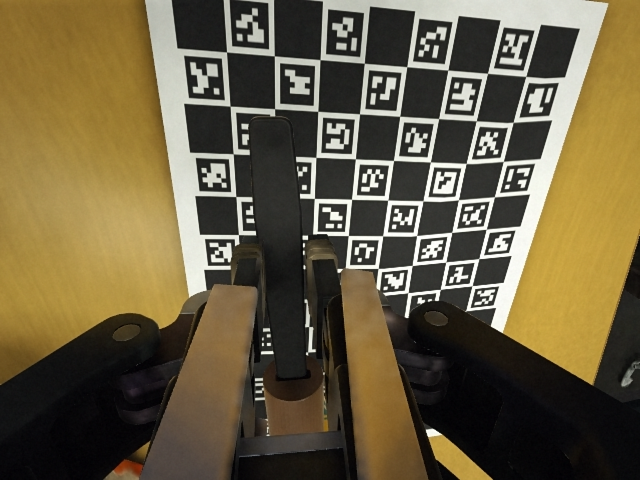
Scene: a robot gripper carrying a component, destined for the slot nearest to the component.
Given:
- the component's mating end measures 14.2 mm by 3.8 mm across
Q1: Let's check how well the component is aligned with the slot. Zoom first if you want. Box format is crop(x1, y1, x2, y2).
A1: crop(230, 280, 360, 410)
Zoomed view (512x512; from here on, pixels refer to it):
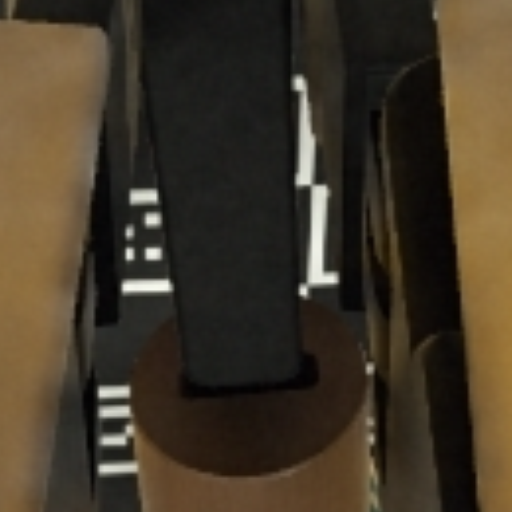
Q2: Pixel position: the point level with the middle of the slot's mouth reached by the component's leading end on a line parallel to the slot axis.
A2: [246, 396]
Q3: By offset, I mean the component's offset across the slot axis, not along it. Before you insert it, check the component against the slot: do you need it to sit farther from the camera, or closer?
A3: Farther
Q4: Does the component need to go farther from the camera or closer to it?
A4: Farther from the camera, by 2.8 mm.
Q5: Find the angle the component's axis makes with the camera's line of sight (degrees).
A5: 42
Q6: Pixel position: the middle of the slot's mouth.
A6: [248, 375]
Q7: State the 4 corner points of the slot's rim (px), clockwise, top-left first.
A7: [178, 364], [316, 351], [320, 387], [178, 401]
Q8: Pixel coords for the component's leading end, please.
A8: [245, 375]
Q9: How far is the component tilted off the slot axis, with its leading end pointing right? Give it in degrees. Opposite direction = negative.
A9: 1
